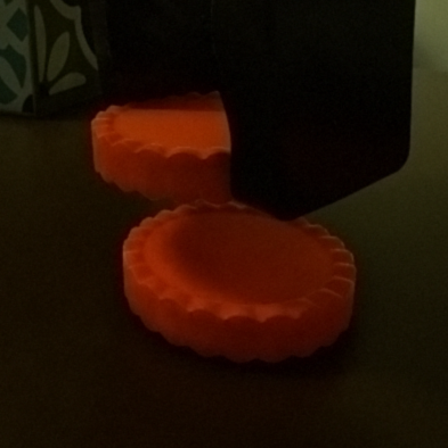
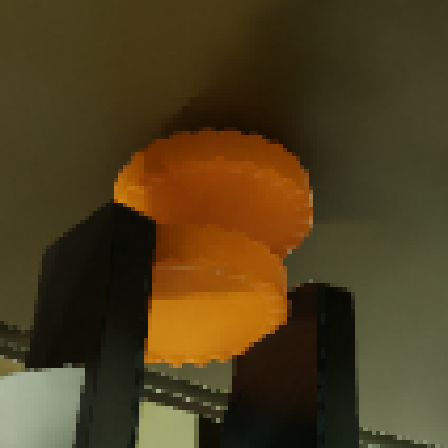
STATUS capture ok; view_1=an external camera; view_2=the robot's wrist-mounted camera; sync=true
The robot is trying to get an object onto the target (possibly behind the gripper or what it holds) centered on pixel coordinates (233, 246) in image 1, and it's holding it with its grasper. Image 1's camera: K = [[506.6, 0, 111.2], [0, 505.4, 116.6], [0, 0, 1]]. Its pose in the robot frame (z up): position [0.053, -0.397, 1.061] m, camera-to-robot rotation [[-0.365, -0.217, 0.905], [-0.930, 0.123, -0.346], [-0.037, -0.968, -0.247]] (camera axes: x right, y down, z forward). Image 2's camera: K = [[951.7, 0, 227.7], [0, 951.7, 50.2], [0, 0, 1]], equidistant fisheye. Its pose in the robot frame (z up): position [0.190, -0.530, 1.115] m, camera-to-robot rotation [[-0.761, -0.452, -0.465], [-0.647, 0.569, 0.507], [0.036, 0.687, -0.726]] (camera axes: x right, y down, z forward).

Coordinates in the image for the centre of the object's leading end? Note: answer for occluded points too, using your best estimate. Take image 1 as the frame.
(203, 159)
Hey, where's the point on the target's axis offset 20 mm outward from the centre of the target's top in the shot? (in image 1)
(237, 112)
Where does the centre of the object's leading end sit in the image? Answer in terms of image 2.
(180, 280)
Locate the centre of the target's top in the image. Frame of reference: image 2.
(213, 224)
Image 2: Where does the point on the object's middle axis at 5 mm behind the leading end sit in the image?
(180, 309)
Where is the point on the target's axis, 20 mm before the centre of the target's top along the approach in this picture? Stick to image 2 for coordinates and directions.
(217, 332)
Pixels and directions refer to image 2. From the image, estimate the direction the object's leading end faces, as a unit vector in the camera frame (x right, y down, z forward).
[-0.03, -0.70, 0.71]
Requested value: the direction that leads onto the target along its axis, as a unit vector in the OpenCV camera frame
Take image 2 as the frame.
[-0.04, -0.69, 0.73]
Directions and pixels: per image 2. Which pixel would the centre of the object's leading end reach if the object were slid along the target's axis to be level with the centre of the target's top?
(179, 217)
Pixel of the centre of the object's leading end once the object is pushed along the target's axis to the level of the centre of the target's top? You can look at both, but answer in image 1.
(202, 233)
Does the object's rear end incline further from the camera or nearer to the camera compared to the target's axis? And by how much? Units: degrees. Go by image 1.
1.0 degrees nearer
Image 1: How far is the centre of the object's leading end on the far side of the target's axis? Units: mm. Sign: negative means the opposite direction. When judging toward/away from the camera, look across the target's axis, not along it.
3.4
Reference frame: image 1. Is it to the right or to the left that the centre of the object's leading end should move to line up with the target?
right
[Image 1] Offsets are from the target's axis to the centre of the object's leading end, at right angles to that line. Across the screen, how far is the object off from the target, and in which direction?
4.6 mm to the left
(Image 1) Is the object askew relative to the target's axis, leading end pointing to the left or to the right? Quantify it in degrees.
0.8 degrees right
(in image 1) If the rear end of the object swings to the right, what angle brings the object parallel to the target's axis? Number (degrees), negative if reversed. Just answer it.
0.8
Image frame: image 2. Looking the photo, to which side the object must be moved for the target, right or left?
Right
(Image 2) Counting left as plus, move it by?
-5.4 mm
